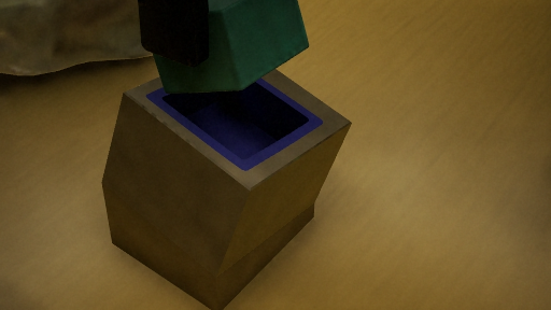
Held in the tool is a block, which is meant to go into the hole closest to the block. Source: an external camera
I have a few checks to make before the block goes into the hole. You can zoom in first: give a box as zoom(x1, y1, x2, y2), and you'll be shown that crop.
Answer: zoom(60, 0, 340, 280)
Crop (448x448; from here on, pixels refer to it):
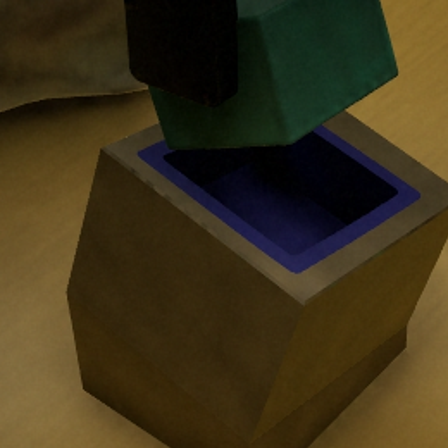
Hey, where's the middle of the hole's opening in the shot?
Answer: x=284, y=175
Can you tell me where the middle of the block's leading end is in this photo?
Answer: x=284, y=116
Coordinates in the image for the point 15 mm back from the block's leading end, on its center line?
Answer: x=264, y=44
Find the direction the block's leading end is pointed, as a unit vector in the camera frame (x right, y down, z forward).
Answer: [0.25, 0.88, 0.39]
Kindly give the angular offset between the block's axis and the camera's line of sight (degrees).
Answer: 73
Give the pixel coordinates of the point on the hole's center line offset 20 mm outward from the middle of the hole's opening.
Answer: x=312, y=97
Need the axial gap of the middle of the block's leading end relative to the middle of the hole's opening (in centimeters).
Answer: 1.5
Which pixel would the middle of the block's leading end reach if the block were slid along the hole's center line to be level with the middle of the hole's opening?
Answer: x=265, y=174
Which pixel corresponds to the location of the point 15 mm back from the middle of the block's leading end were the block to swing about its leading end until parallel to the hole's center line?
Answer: x=306, y=53
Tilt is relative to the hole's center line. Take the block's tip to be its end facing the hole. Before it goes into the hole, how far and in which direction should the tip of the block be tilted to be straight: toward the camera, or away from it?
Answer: 12° away from the camera
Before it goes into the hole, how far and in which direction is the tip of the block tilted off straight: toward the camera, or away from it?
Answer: 12° toward the camera
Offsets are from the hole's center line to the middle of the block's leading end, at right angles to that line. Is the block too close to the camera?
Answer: Yes.
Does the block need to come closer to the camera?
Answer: No.
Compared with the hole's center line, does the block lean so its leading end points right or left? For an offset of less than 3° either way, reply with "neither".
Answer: Right
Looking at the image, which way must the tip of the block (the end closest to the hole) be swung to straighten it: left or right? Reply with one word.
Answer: left
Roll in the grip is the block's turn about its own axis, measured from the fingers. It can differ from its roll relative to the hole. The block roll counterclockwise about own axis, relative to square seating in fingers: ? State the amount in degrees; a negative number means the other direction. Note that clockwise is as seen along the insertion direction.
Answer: 0
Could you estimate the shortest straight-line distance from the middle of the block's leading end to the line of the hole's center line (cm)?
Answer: 0.4
